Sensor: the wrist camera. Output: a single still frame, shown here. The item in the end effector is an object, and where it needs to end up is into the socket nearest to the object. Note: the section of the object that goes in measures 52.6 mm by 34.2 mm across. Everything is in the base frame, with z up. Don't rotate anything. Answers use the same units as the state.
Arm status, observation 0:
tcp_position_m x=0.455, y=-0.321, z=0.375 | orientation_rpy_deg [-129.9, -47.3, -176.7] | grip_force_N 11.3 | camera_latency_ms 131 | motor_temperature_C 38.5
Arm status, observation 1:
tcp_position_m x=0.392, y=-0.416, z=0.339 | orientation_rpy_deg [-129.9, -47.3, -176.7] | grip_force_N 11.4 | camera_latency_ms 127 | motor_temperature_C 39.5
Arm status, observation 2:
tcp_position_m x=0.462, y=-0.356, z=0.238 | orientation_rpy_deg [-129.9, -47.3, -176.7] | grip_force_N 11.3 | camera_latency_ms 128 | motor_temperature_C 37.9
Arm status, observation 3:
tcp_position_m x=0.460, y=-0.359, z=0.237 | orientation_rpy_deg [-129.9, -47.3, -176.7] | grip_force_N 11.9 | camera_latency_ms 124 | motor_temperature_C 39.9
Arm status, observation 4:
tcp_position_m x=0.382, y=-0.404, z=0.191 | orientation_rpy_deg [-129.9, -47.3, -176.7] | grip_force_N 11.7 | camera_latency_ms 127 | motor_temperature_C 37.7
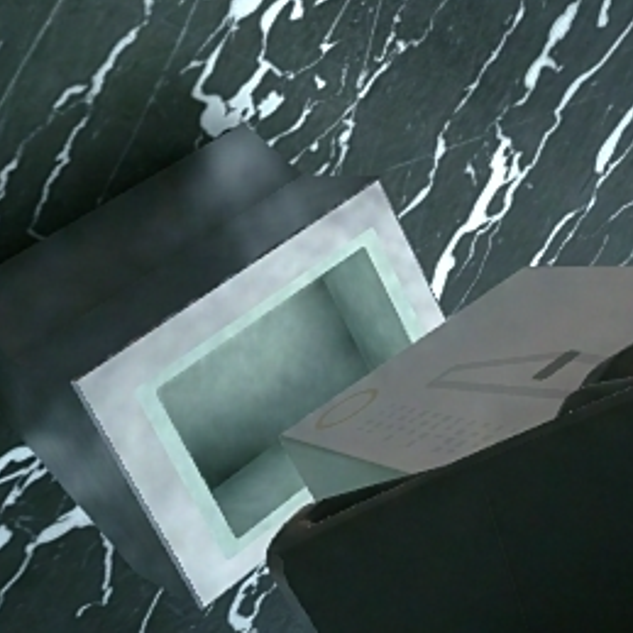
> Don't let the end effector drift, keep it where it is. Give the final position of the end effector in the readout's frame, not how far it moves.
x=0.382, y=-0.404, z=0.191
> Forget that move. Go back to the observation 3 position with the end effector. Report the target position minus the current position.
x=0.078, y=0.045, z=0.046
